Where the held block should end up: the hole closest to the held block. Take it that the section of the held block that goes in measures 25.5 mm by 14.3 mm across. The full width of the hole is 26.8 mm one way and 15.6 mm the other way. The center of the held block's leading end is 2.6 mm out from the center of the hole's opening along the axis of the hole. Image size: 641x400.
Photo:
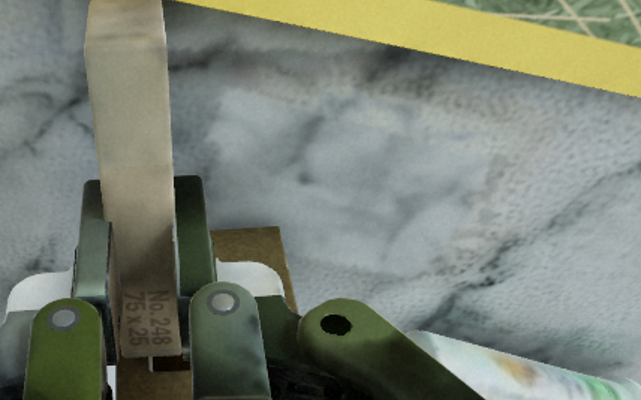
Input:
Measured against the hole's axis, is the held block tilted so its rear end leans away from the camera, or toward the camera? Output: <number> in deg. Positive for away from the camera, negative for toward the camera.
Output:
8
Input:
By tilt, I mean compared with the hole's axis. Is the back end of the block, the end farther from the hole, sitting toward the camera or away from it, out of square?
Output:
Away from it
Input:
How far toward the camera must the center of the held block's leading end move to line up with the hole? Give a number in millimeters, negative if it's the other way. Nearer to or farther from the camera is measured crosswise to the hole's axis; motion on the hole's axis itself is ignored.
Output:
0
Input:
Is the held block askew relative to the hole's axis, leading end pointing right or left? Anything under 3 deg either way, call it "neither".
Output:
neither
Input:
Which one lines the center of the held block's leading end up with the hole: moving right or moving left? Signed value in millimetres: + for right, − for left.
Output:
7
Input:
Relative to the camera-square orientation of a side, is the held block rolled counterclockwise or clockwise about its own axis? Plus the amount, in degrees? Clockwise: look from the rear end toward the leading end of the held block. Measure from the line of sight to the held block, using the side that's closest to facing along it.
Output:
clockwise, 2 deg
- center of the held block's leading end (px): (150, 321)
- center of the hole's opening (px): (178, 327)
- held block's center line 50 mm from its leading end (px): (134, 142)
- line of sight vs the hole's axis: 39 deg
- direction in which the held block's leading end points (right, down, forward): [0.05, 0.78, 0.62]
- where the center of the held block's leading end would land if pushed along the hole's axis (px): (151, 327)
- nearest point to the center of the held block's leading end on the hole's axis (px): (178, 320)
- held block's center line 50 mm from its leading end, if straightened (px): (135, 161)
